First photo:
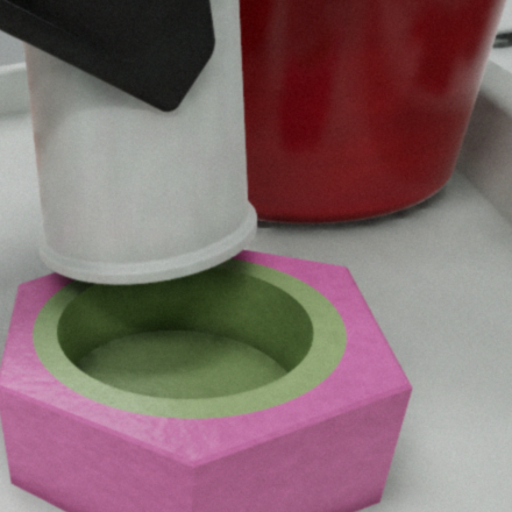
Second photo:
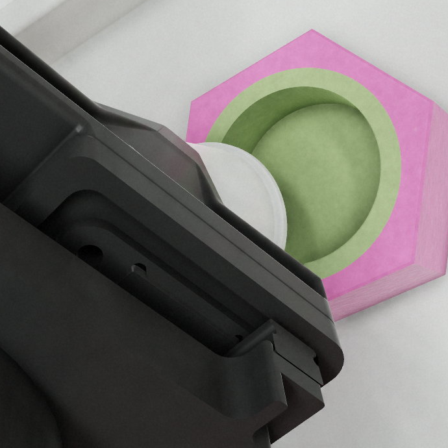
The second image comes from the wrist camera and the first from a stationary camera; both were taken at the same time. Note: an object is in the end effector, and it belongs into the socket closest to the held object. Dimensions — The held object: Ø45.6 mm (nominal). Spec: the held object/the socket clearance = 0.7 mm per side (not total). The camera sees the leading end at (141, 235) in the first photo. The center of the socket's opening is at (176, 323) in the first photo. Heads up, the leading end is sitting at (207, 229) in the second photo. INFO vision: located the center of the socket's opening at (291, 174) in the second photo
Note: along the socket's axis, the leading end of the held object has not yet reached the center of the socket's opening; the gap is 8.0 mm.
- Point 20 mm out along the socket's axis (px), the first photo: (179, 234)
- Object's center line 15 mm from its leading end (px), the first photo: (136, 172)
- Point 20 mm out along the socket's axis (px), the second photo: (257, 159)
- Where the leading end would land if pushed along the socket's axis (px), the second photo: (222, 234)
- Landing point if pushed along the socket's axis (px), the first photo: (142, 266)
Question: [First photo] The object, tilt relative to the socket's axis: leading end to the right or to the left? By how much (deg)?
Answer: 4 degrees right
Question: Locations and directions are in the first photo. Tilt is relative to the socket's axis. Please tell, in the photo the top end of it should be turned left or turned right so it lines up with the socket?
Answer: right
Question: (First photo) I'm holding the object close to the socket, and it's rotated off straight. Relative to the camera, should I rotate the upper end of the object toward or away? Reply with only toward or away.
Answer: toward
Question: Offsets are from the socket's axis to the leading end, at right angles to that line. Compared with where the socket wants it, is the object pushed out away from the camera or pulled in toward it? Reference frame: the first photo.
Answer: Pushed out
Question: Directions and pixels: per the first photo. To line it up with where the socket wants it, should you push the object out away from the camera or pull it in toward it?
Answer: Pull in
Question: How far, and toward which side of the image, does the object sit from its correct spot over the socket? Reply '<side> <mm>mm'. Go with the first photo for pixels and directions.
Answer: left 7.0mm
